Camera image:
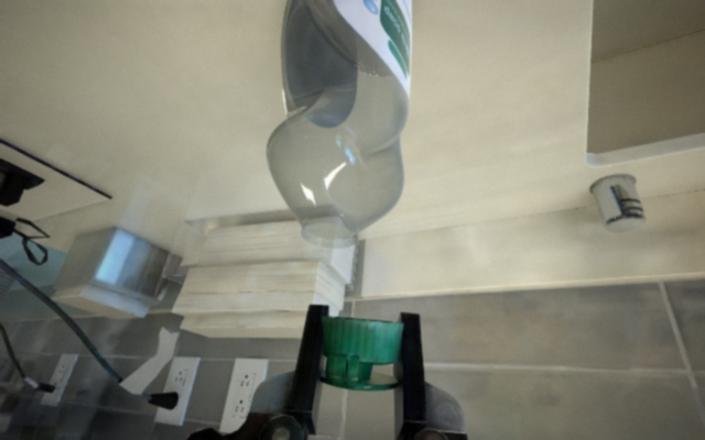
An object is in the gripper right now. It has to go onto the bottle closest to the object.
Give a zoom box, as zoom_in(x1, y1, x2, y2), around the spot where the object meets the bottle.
zoom_in(250, 110, 520, 380)
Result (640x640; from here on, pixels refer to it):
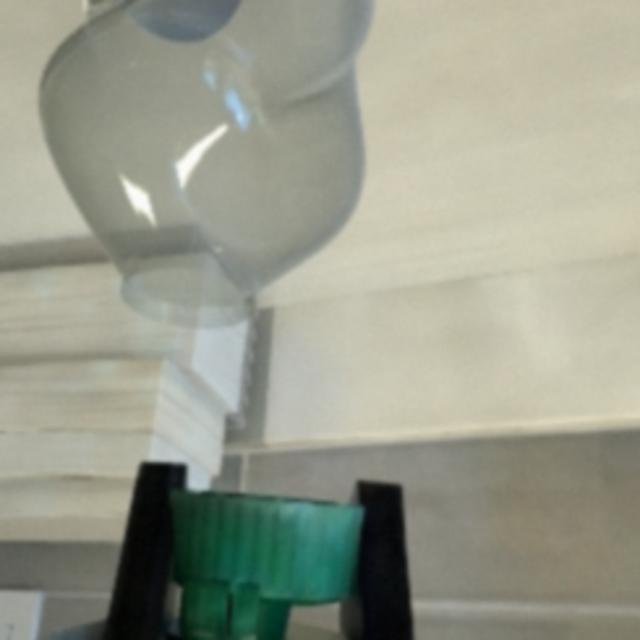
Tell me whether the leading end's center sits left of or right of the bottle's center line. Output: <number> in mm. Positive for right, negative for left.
+15.8
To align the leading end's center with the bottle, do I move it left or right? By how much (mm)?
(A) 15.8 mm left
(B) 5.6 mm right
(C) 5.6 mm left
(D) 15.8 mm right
A
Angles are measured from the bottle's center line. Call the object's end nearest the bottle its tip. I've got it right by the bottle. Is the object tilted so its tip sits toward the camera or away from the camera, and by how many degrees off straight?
Tip toward the camera, 14°
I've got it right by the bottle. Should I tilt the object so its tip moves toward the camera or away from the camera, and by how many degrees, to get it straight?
Tip away from the camera, 14°
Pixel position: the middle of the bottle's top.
(191, 278)
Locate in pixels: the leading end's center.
(266, 497)
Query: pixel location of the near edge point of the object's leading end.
(273, 499)
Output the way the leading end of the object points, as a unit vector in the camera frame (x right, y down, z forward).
[0.09, -0.96, 0.25]
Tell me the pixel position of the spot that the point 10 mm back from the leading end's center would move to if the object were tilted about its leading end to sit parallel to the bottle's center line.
(261, 566)
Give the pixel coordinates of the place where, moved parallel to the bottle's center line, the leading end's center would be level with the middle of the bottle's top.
(282, 285)
